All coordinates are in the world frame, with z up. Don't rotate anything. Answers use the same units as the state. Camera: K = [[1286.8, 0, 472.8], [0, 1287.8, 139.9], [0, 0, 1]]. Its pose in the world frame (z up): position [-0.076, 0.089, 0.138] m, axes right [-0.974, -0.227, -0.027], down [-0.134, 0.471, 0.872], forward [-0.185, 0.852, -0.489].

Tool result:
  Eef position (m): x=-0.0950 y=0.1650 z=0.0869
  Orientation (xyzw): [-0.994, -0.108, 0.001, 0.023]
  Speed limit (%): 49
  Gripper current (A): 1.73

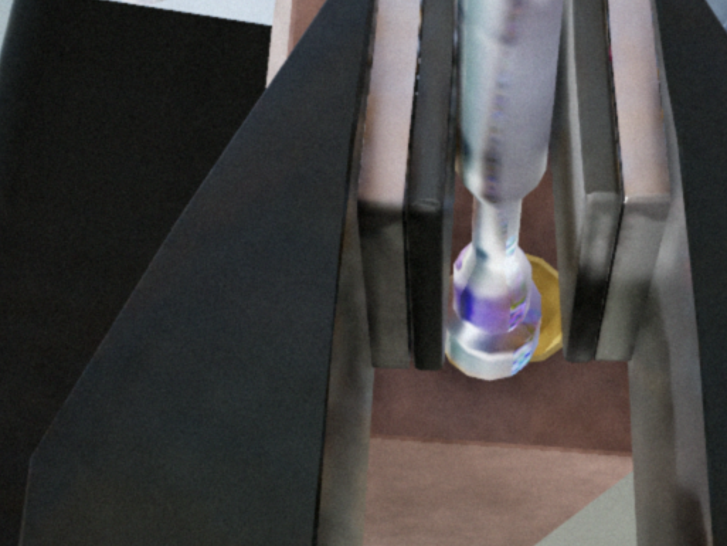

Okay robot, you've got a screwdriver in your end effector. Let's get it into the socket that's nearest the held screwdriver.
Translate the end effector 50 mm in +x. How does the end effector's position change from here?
x=0.0500 y=0.0000 z=0.0000

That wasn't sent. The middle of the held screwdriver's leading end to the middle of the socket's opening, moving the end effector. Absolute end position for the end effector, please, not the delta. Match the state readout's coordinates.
x=-0.1018 y=0.1791 z=0.0775
